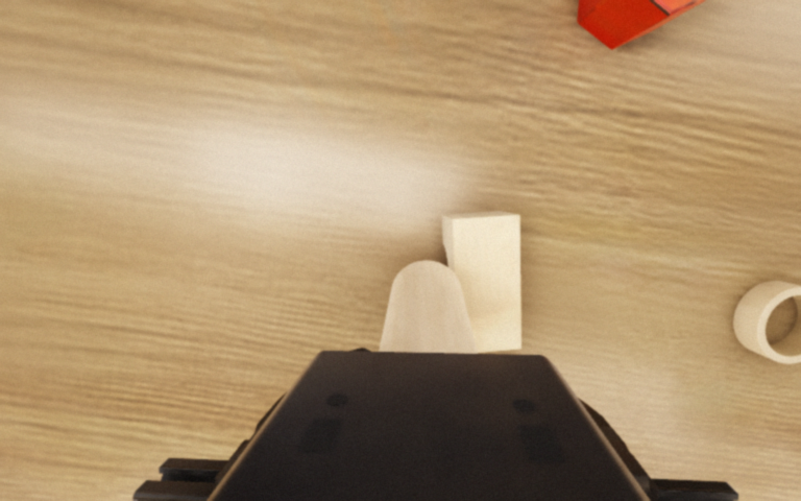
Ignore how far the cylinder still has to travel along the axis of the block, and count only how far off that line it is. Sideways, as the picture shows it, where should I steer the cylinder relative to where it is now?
Further right

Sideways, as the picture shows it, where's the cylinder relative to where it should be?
Too far left

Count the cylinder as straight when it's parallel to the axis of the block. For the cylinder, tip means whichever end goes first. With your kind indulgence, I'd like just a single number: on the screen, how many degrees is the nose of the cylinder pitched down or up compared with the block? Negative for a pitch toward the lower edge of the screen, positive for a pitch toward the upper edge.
+7°

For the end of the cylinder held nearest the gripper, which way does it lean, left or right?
left

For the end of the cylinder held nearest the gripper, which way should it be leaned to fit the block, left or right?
right

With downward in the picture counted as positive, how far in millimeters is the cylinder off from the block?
+1.3 mm

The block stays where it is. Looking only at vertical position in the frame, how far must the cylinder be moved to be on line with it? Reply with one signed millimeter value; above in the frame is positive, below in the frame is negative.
+1.3 mm

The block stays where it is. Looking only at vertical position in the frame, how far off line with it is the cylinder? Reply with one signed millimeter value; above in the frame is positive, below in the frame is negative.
-1.3 mm
